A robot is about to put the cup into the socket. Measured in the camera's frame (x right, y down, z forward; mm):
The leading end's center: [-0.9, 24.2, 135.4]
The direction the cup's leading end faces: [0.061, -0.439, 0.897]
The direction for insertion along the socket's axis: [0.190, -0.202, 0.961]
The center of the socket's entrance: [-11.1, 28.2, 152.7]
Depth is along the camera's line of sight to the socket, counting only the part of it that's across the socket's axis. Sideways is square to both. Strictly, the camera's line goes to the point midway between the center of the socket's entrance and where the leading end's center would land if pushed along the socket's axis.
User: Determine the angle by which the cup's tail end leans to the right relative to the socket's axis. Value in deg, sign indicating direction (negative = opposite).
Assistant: +13
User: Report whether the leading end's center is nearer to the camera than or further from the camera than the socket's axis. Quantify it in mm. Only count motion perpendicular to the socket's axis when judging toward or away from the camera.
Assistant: 13.0 mm nearer
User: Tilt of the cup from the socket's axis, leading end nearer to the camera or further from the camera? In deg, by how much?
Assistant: 9° nearer
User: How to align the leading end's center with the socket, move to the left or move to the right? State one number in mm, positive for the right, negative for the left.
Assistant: -7.6
